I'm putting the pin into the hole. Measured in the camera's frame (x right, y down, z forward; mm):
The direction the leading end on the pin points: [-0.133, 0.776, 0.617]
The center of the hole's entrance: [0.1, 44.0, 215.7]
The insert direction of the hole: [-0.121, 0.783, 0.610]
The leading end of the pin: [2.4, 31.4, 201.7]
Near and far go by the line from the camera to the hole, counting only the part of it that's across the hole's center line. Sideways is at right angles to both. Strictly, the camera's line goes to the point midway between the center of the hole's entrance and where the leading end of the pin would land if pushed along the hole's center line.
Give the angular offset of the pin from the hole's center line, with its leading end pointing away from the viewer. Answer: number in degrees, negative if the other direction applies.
0

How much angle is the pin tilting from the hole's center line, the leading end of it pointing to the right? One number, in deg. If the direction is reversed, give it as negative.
-1

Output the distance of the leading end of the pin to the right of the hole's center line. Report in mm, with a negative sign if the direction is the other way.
0.5

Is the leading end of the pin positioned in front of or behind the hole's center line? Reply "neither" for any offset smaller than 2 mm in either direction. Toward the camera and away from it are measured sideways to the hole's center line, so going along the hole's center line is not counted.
In front
